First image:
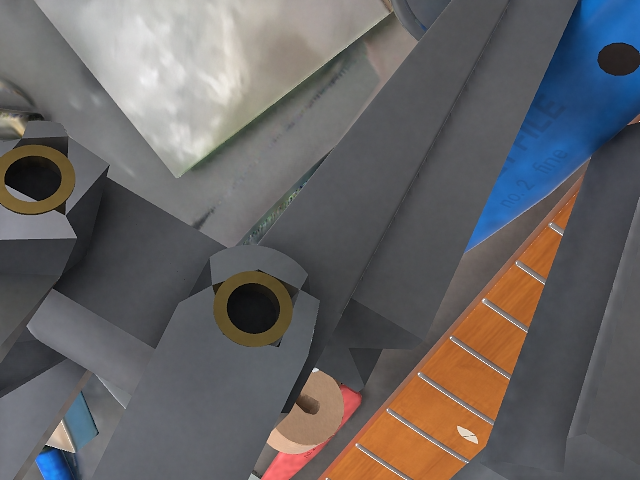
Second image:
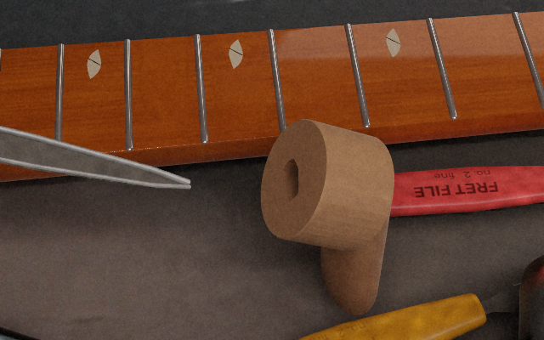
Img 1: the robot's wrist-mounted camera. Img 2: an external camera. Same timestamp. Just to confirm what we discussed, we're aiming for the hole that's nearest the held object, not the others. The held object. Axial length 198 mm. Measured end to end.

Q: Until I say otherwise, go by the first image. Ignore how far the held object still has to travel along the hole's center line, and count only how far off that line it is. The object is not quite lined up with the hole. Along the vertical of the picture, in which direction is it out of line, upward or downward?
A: Upward
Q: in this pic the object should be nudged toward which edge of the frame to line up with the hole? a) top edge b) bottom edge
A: b
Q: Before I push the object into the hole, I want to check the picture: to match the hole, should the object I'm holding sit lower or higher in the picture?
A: lower
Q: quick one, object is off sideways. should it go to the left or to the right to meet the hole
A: to the right
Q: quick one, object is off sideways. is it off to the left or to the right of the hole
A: to the left
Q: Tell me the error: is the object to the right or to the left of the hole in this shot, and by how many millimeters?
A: To the left, 6.7 millimeters
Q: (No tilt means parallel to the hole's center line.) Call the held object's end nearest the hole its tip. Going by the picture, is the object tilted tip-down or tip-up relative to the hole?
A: tip-up
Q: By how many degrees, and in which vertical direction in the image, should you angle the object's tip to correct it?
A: 2° down
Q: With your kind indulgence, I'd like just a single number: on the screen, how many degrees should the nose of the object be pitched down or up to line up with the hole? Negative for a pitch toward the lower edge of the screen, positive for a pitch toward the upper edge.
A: -2°
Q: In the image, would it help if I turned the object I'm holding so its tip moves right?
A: No
